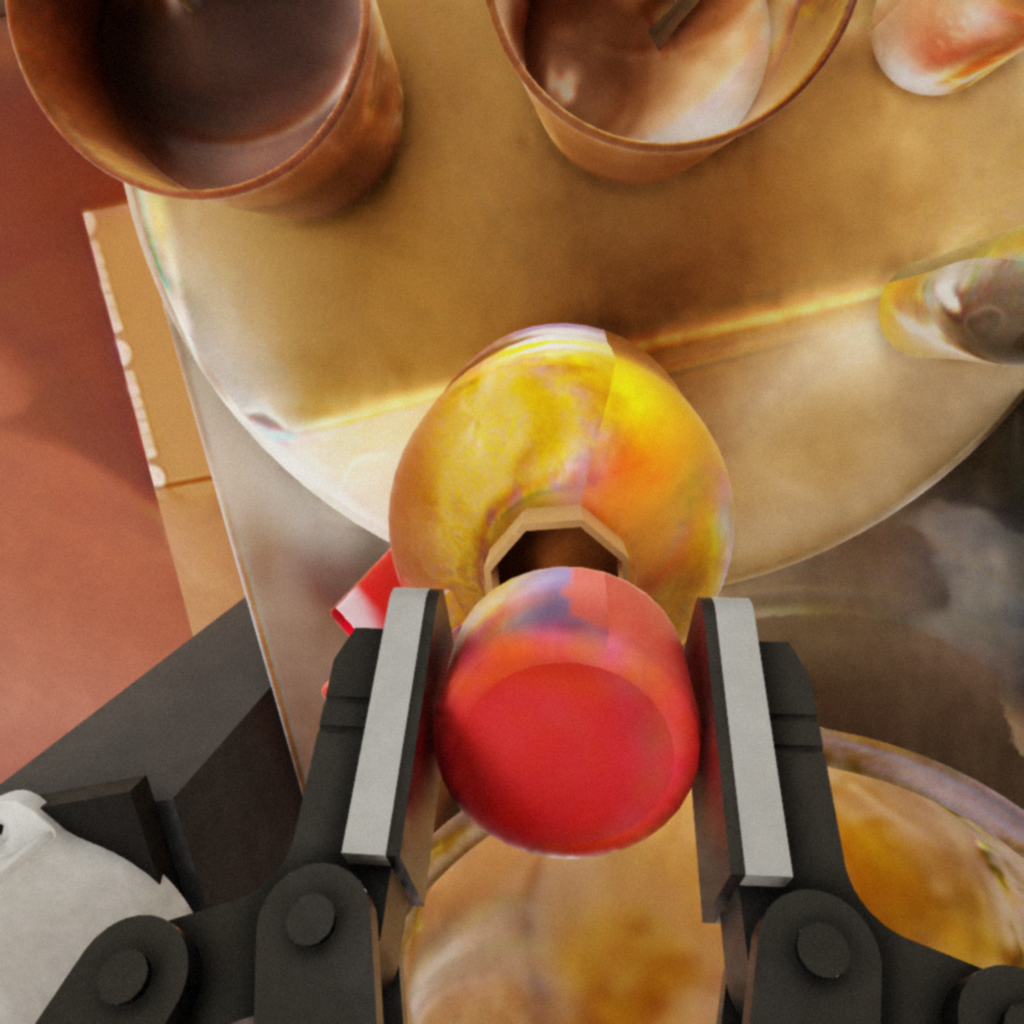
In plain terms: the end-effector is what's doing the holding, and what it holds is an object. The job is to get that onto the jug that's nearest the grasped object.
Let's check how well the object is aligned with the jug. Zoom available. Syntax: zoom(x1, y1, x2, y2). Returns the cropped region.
zoom(330, 430, 770, 870)
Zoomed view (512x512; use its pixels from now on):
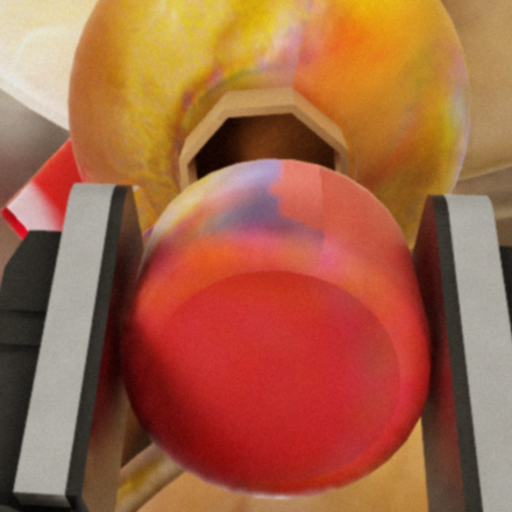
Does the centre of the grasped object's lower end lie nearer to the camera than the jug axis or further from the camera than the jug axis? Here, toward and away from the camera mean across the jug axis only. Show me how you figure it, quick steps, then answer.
Leading end at [276, 279], jug at [265, 189]
Gap along the axis ≈ 34.4 mm
Pushed straight on, it lands at [274, 203]
Its miss has a component of 13.9 px further from the camera
Scale that way ≈ 5.77 px/mm
Offset = 13.9 / 5.77 = 2.4 mm
So: further
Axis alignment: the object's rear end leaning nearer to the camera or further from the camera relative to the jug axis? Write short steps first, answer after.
If it were straight, the object would be seen about 21° from end-on
It's seen about 30° from end-on
Its rear end leans 30 - 21 = 9° further from the camera, so its leading end points nearer to the camera
So: further
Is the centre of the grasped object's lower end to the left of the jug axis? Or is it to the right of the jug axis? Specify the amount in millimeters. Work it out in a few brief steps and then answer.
Leading end at [276, 279], jug at [265, 189]
Gap along the axis ≈ 34.4 mm
Pushed straight on, it lands at [274, 203]
Its miss has a component of 8.9 px to the right
Scale that way ≈ 6.0 px/mm
Offset = 8.9 / 6.0 = 1.5 mm
So: 1.5 mm right
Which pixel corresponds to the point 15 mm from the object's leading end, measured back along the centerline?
[275, 344]
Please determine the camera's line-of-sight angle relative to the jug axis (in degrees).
16
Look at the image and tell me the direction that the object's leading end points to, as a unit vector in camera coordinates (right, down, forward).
[0.07, -0.33, 0.94]
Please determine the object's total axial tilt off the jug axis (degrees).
9
